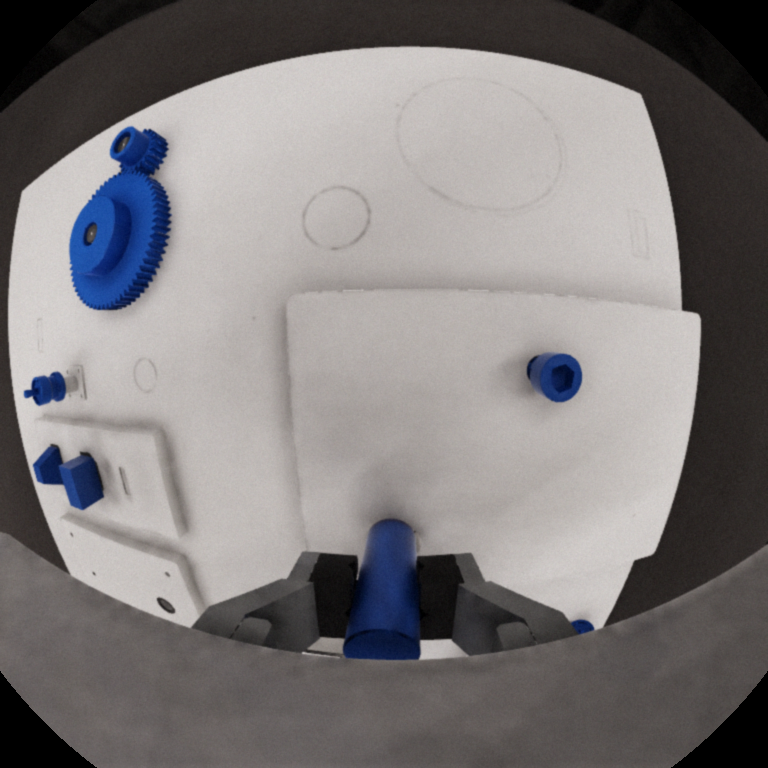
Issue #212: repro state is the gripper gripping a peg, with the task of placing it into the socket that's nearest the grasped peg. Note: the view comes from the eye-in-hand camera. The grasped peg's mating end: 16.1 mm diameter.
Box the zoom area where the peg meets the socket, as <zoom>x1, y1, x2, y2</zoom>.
<zoom>300, 470, 530, 700</zoom>
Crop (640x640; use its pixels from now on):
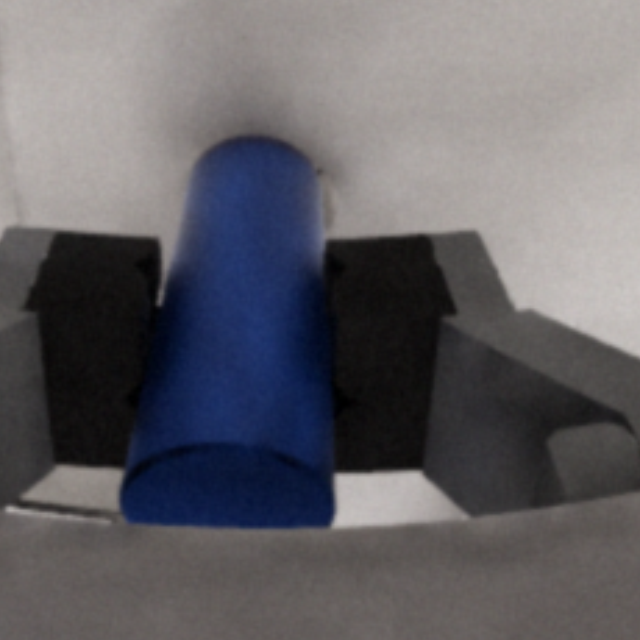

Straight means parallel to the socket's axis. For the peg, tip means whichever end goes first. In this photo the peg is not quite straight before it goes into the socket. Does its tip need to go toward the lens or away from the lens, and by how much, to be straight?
Toward the lens, 5°

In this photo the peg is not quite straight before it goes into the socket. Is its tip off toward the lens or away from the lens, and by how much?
Away from the lens, 5°

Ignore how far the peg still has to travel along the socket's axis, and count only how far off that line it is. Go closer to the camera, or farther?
Farther.

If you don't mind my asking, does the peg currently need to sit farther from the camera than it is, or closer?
farther
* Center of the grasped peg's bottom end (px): (254, 191)
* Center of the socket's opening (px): (267, 206)
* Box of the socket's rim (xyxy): [198, 150, 335, 256]
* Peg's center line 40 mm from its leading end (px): (236, 424)
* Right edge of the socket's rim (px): (336, 208)
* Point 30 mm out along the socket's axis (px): (258, 383)
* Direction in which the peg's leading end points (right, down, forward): [0.06, -0.07, 1.00]
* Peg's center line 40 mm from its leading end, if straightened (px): (235, 450)
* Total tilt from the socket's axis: 5°
